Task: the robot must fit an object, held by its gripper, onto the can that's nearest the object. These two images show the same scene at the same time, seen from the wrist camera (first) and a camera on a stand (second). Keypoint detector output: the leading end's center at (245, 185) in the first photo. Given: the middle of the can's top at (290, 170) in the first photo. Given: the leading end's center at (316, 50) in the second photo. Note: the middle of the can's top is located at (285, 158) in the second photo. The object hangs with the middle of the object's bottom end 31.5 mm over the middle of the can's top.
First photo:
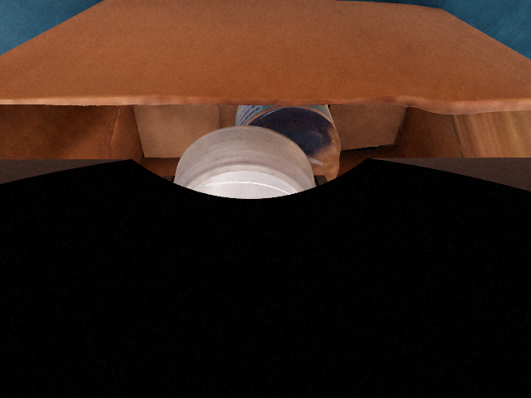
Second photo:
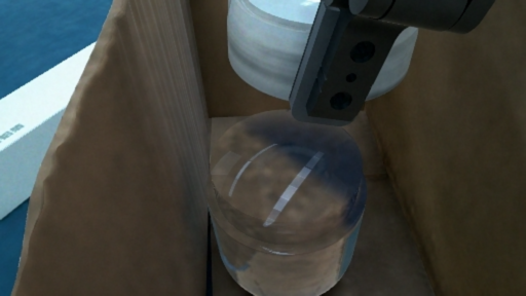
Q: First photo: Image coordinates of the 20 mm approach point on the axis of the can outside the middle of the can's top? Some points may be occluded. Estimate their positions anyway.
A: (293, 192)
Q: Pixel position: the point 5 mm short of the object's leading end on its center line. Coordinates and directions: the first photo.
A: (245, 192)
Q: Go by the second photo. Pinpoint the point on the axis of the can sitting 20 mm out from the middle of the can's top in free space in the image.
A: (285, 121)
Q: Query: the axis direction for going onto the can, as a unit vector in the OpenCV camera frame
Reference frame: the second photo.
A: [0.04, 0.70, 0.71]
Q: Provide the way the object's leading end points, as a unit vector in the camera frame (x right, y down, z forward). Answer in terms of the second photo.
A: [0.00, 0.71, 0.71]
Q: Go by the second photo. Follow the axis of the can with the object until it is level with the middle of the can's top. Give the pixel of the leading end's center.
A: (312, 110)
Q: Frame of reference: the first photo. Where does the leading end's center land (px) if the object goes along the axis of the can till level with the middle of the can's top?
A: (244, 150)
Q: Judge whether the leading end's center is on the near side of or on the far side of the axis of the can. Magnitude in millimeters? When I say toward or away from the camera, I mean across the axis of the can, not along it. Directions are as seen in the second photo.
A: 30.3 mm to the far side
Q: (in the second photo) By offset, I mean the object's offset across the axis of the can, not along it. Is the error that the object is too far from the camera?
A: Yes
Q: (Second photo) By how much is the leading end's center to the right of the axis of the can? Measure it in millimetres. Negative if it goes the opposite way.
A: 11.2
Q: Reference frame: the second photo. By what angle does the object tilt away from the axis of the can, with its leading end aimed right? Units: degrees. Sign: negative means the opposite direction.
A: -2
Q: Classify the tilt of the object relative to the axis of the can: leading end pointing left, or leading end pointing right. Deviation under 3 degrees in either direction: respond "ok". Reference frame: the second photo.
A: ok
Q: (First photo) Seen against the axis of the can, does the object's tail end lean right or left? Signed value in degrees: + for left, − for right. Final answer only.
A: 0
